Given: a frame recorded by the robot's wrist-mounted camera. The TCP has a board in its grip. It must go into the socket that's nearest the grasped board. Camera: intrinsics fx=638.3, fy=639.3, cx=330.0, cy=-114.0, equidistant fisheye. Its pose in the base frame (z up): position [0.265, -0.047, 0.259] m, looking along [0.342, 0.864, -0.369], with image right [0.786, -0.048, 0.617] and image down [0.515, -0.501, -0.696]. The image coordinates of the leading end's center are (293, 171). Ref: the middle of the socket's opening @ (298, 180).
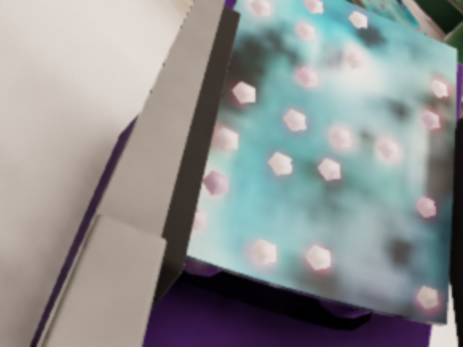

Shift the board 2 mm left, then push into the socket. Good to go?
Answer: Not yet. That move goes the wrong way. Tilt the board's rear end 8 deg left, pivoting on its leading end. Turn it 4 deg clockwise, as seen from its rear end. Shift the board 2 mm right. Then push it straight in.

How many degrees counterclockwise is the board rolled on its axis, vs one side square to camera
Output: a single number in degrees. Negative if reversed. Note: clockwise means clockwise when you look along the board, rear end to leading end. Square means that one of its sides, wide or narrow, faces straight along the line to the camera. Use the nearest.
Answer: +32

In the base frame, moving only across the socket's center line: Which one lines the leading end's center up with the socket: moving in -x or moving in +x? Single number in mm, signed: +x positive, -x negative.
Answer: +2

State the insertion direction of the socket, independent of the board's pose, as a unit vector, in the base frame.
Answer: [0.34, 0.17, -0.92]

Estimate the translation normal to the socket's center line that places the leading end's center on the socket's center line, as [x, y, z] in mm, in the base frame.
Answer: [1.6, -0.2, 0.5]
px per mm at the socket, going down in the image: 5.1
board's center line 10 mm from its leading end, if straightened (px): (310, 146)
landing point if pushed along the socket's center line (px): (288, 178)
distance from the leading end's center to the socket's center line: 2 mm
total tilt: 8 deg
